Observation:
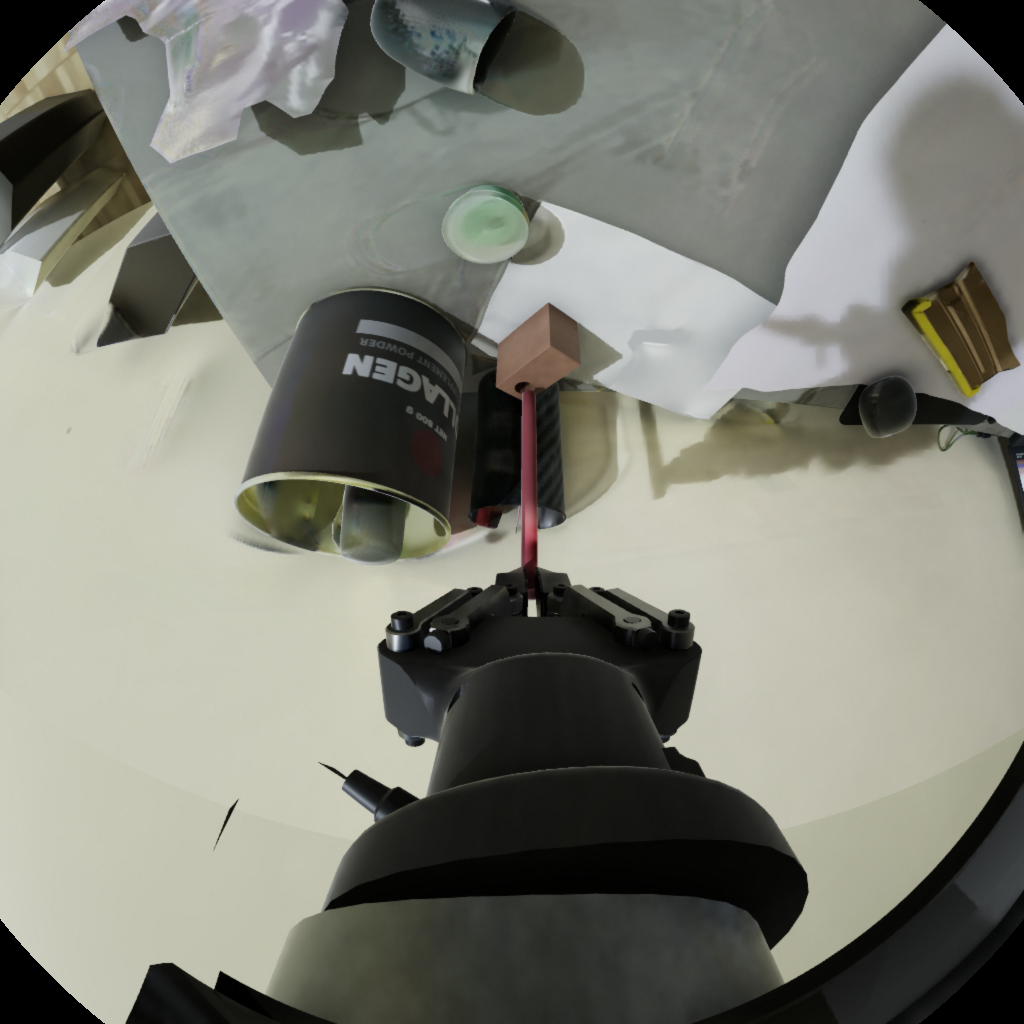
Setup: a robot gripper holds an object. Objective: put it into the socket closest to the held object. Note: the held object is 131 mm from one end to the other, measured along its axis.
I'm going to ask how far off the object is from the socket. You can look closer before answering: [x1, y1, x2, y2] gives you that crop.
[490, 350, 590, 450]
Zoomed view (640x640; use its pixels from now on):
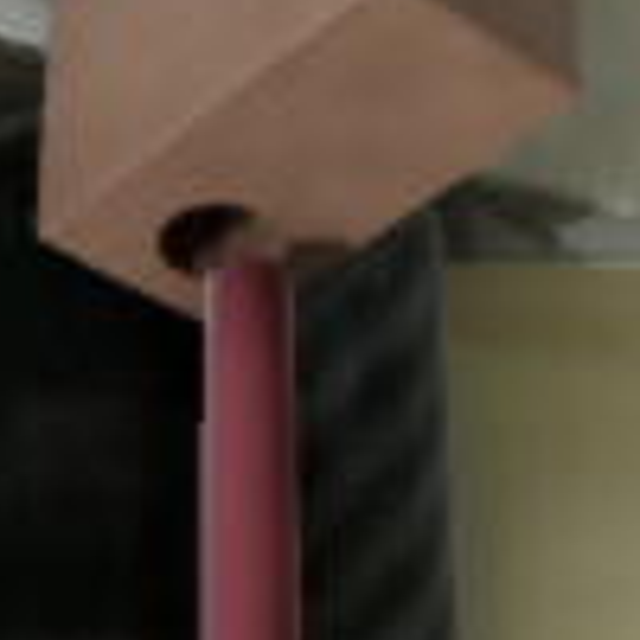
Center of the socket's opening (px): (221, 244)
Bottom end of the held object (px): (248, 277)
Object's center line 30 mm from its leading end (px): (250, 525)
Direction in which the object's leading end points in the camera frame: [0.01, -0.91, 0.41]
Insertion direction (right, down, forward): [0.03, -0.92, 0.39]
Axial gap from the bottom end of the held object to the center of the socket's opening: 6.7 mm
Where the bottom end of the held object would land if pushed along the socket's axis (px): (249, 225)
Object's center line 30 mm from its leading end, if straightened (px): (246, 528)
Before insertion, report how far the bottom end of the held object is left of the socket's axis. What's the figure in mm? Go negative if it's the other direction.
-2.8
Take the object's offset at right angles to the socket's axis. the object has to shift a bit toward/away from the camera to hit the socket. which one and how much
away, 3.1 mm
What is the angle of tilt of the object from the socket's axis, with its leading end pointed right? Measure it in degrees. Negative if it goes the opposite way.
-1
